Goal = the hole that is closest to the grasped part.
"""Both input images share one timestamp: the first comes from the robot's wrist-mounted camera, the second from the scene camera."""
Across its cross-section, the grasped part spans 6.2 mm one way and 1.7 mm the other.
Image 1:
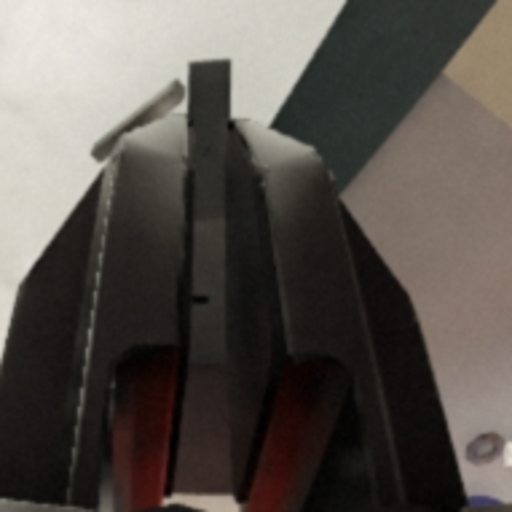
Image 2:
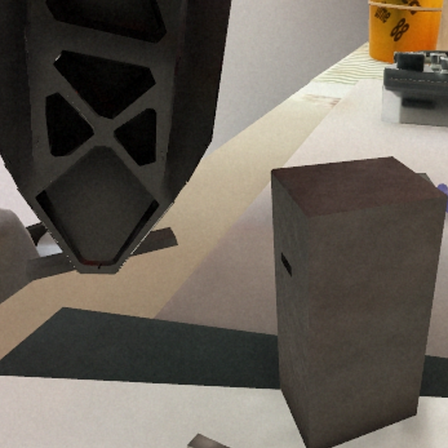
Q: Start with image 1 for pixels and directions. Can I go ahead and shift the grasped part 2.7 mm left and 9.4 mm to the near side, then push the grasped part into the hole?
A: No. That move goes the wrong way. Tilt the grasped part's back end 5° to the near side, pivoting on its leading end. Roll it 7° clockwise, as seen from its back end. Move the grasped part 2.7 mm left and 9.4 mm to the far side. Then slide it straight in.
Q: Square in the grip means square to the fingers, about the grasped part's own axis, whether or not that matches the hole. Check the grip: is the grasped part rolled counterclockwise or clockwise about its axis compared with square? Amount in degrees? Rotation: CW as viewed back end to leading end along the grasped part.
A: 6° counterclockwise
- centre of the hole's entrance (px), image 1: [187, 299]
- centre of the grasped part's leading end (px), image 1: [207, 218]
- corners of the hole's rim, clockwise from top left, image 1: [167, 294], [208, 295], [208, 304], [166, 303]
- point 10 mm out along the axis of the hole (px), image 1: [188, 248]
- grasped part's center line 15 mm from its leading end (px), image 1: [207, 119]
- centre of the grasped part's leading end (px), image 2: [174, 235]
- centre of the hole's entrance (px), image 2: [286, 263]
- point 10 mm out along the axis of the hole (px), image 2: [238, 273]
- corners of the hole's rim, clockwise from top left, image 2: [280, 250], [291, 266], [291, 277], [281, 260]
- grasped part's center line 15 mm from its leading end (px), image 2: [84, 257]
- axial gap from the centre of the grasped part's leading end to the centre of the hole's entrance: 20.5 mm
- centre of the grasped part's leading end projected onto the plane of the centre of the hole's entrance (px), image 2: [281, 219]
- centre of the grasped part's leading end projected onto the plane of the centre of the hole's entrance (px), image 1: [203, 332]
